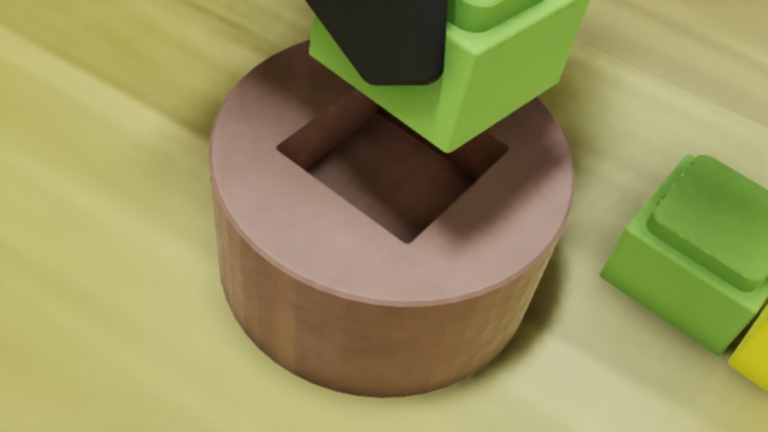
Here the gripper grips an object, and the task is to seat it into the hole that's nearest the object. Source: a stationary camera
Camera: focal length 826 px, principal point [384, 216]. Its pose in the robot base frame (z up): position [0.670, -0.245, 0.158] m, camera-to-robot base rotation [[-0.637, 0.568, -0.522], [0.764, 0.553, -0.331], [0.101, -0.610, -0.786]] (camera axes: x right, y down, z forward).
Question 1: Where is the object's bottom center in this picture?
[435, 68]
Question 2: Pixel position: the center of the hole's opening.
[394, 148]
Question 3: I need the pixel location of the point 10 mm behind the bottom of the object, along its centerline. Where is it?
[448, 19]
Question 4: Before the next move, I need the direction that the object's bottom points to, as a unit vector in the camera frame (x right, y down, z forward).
[-0.16, 0.68, 0.71]
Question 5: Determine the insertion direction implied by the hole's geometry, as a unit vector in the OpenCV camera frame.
[-0.10, 0.61, 0.79]
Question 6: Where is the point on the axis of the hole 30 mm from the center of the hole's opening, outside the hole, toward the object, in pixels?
[414, 29]
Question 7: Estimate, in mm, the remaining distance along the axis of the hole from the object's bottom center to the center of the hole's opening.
25 mm
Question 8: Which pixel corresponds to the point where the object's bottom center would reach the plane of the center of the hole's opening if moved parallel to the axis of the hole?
[417, 162]
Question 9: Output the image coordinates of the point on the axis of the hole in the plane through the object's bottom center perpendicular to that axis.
[410, 53]
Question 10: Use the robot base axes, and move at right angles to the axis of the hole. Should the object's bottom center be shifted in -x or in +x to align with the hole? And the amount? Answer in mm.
0 mm
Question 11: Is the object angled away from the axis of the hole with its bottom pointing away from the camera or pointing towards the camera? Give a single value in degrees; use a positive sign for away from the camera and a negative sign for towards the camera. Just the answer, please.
-6
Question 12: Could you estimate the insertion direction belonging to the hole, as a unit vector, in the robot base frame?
[0.00, 0.00, -1.00]
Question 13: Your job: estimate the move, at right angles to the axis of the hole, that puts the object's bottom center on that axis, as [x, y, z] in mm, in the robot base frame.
[0.2, -5.5, 0.0]
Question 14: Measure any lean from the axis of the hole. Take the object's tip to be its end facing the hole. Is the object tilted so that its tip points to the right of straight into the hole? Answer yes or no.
no
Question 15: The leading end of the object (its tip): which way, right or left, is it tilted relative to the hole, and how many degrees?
Left, 3°
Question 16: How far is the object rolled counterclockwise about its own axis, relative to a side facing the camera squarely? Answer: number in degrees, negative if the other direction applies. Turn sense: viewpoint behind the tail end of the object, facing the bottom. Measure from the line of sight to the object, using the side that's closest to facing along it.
-32
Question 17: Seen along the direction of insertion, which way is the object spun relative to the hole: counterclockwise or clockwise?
It's spun clockwise.
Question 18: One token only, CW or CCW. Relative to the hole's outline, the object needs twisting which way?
CCW
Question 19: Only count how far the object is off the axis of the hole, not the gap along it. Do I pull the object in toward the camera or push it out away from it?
Push it out away from the camera, 3 mm.
